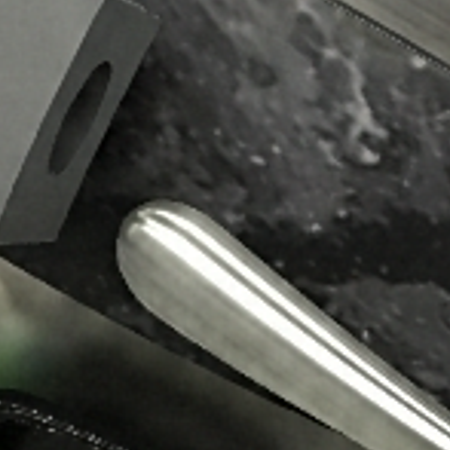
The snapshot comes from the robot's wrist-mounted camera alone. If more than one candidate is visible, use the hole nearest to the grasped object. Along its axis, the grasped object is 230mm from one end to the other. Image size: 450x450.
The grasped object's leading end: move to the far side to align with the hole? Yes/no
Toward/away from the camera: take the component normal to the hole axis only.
no
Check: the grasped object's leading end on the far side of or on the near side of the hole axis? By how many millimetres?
far side, 11.6 mm
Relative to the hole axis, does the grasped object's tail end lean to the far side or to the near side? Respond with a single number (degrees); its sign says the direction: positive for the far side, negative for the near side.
0
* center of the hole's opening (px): (79, 119)
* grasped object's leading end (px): (124, 221)
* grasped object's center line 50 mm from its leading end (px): (342, 383)
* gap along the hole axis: 13.0 mm
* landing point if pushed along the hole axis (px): (73, 187)
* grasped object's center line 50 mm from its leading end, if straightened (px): (354, 363)
